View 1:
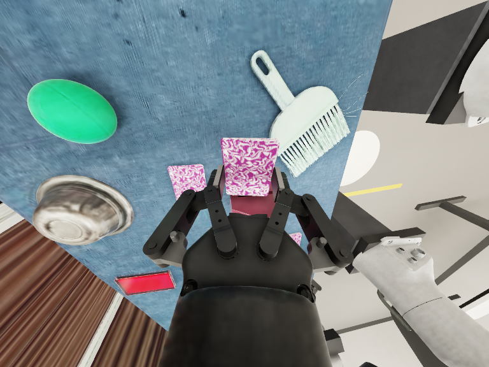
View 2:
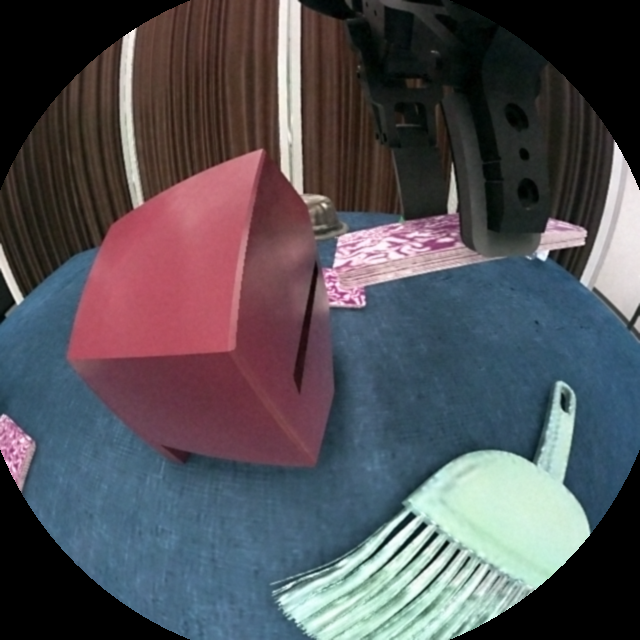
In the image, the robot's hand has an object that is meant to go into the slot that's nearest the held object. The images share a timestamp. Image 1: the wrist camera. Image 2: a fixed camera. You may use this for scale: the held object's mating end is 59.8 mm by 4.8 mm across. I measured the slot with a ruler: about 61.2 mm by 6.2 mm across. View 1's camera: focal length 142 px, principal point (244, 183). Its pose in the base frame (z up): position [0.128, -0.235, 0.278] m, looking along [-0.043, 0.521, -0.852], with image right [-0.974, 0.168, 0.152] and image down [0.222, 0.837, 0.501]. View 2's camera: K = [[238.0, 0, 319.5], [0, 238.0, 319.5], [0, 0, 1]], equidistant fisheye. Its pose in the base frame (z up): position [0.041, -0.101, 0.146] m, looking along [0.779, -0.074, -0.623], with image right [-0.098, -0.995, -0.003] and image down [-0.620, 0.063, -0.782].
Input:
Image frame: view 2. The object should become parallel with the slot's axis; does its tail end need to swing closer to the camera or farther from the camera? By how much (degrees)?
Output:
Farther, 1 degree
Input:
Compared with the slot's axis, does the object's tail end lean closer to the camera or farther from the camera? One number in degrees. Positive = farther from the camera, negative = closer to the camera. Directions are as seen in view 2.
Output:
-1
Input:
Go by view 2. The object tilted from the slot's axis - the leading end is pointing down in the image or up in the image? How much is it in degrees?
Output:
Down, 5 degrees
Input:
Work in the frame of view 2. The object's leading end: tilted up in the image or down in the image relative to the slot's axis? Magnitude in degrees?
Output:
Down, 5 degrees
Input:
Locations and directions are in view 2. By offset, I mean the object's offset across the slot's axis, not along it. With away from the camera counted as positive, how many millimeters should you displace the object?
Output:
-11.5 mm
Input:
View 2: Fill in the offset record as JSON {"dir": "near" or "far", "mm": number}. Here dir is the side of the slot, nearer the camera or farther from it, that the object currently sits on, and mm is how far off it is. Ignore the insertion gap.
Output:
{"dir": "far", "mm": 11.5}
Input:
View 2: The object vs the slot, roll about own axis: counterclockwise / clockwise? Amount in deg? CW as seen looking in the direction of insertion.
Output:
Clockwise, 10 degrees
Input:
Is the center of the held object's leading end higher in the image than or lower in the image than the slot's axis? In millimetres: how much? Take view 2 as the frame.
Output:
Higher, 16.1 mm
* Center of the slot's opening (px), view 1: (257, 193)
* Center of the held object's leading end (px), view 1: (247, 194)
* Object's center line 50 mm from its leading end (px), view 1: (248, 168)
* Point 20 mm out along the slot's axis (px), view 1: (258, 184)
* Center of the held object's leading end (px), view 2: (337, 254)
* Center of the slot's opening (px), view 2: (309, 306)
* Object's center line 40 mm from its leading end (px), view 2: (444, 232)
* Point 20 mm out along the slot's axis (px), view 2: (373, 298)
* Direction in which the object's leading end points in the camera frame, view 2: [-0.95, 0.20, 0.22]
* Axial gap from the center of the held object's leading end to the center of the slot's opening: 10.1 mm
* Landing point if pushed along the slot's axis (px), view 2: (309, 258)
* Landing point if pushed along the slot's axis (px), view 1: (247, 199)
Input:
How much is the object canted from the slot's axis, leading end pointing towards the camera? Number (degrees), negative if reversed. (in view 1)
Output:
-5
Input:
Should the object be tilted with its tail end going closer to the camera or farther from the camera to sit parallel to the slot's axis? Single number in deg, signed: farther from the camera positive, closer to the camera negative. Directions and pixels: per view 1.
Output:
5
